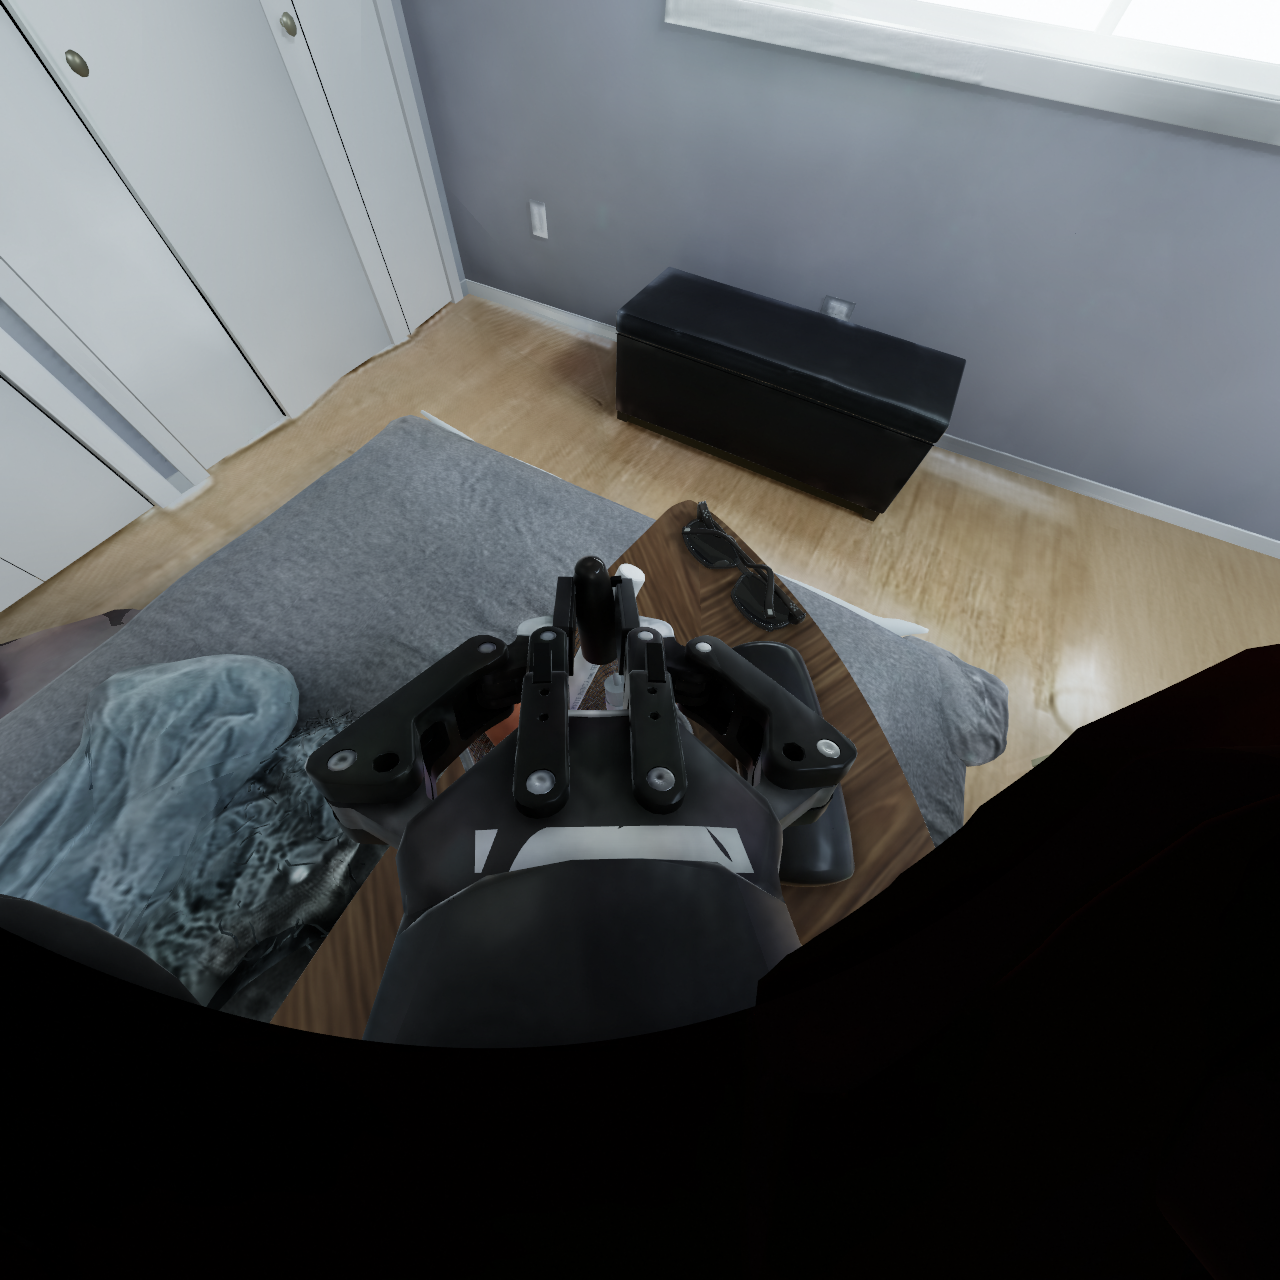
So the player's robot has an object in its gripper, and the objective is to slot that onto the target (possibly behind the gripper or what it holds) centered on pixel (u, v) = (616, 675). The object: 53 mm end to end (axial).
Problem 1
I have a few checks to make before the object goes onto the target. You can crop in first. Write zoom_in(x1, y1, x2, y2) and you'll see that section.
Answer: zoom_in(550, 610, 650, 710)
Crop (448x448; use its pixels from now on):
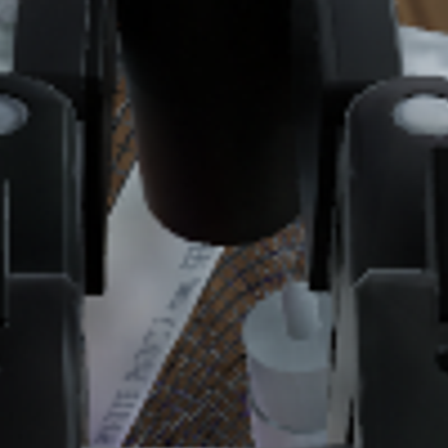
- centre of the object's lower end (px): [230, 178]
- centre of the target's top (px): [297, 291]
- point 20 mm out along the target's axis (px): [291, 211]
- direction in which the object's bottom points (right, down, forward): [0.02, 0.66, 0.75]
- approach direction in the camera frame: [-0.01, 0.50, 0.87]
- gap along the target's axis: 26.3 mm
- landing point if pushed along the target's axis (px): [244, 286]
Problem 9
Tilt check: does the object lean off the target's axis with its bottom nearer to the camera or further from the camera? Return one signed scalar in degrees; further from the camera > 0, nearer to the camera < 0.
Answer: -11
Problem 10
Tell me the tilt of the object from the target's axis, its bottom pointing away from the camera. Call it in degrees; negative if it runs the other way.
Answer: -11
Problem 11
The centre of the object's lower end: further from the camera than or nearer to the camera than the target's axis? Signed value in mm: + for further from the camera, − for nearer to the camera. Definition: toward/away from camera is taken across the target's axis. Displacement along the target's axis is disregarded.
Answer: 1.3
